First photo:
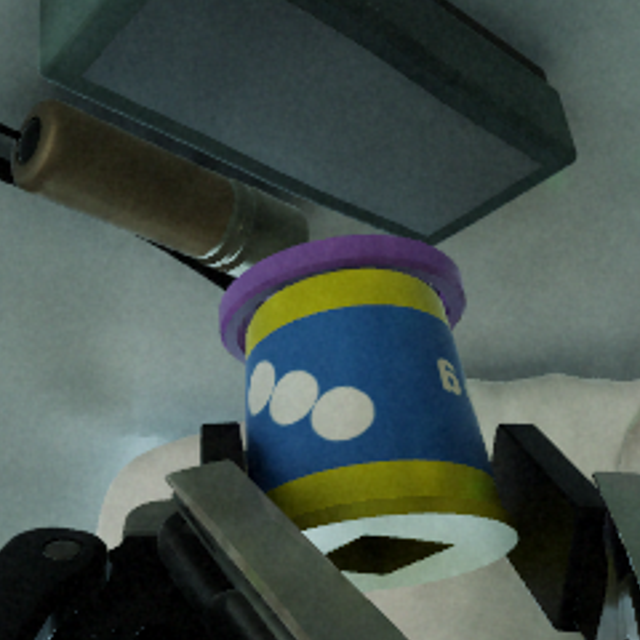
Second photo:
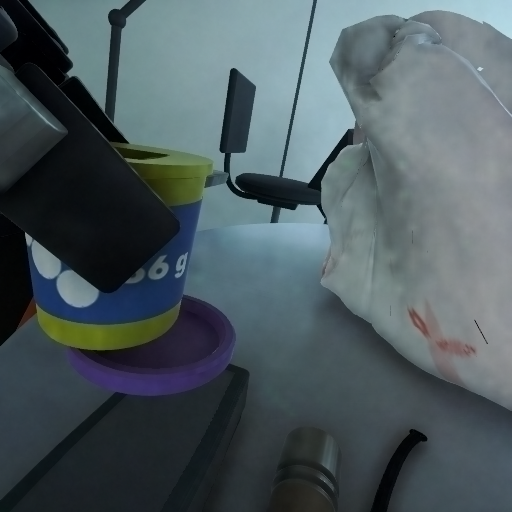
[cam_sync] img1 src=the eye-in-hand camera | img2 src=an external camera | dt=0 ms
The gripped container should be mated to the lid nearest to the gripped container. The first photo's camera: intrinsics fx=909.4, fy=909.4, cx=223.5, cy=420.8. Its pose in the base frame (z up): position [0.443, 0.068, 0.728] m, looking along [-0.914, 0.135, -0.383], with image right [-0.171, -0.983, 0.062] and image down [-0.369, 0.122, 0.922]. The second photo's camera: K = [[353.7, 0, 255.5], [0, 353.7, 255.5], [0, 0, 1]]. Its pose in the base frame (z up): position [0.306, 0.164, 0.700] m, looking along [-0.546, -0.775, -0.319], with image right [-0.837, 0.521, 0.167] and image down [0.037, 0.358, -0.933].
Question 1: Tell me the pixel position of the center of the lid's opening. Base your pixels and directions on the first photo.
(341, 327)

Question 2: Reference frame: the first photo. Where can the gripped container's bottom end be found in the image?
(343, 322)

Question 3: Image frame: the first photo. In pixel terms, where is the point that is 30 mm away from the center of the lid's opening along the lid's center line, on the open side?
(358, 461)

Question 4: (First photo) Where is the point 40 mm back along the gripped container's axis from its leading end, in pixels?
(370, 518)

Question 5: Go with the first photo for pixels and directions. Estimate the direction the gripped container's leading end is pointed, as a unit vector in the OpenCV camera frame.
[-0.06, -0.91, 0.42]

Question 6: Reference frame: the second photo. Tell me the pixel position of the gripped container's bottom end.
(113, 313)

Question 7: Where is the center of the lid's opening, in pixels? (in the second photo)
(156, 324)

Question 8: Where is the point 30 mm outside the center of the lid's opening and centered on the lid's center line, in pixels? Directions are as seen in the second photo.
(164, 235)

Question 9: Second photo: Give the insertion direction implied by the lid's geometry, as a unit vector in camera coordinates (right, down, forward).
[-0.17, 0.93, 0.32]

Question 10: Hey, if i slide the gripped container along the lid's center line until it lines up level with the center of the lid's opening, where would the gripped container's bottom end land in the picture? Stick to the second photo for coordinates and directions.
(112, 330)

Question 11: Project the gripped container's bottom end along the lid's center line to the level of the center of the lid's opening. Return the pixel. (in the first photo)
(339, 296)

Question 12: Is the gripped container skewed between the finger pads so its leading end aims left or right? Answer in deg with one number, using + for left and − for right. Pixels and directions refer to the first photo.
2.4

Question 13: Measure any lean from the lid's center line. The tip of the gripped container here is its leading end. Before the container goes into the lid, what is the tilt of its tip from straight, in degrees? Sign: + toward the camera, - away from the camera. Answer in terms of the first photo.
-2.0°

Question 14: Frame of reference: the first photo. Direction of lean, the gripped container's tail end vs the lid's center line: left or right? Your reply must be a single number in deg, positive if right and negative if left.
0.5

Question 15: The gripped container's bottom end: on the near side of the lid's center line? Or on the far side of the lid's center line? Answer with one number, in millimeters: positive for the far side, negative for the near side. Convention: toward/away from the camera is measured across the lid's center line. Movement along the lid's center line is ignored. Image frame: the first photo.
-13.2

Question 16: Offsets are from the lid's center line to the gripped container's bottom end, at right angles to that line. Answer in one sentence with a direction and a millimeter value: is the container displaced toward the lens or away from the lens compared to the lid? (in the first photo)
It is displaced 13.2 mm toward the lens.

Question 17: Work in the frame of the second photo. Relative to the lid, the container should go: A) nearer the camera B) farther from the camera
B

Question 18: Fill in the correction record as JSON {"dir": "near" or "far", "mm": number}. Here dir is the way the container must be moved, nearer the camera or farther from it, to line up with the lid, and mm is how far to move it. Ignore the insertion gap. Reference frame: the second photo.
{"dir": "far", "mm": 3.2}
